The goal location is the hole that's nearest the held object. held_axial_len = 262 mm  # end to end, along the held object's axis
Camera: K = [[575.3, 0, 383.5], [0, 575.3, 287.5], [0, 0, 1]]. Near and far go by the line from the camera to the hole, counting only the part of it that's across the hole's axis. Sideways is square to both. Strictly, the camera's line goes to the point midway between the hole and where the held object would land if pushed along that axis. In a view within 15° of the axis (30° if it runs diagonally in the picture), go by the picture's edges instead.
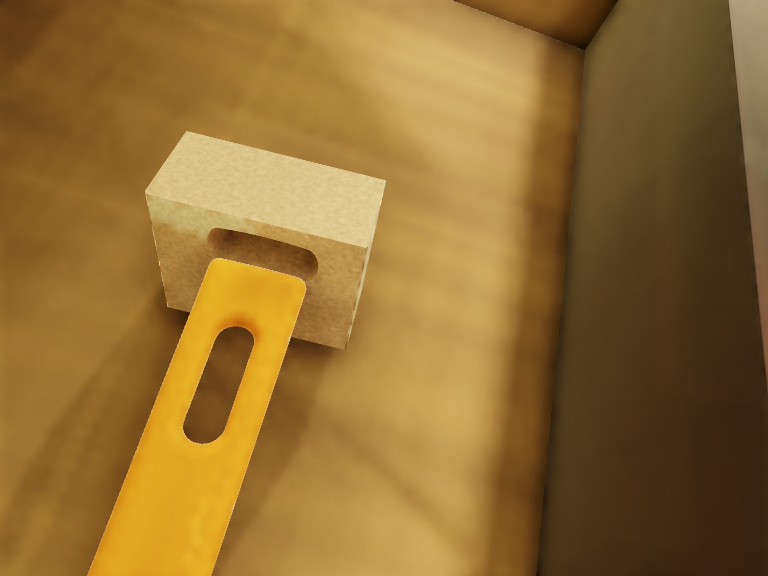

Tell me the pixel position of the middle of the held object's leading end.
[260, 269]
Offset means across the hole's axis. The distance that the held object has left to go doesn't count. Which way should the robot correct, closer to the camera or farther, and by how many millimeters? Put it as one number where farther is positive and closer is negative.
+7 mm
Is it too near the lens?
Yes
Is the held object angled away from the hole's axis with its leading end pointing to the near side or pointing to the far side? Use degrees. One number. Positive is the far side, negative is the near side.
-11
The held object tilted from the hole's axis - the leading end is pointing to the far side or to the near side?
near side
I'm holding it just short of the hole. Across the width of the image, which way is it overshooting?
To the right.
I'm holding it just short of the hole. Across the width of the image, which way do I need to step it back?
To the left.
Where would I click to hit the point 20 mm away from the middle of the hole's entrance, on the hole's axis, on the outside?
[236, 316]
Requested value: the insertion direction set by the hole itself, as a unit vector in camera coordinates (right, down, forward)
[0.17, -0.74, 0.65]
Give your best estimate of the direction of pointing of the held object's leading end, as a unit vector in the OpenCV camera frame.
[0.20, -0.85, 0.48]
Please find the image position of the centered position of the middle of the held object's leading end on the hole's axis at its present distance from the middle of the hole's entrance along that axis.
[249, 285]
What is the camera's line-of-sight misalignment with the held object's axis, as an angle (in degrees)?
63
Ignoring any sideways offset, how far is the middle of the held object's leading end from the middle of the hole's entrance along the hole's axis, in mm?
10 mm
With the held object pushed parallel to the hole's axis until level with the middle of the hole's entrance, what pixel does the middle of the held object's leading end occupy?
[273, 238]
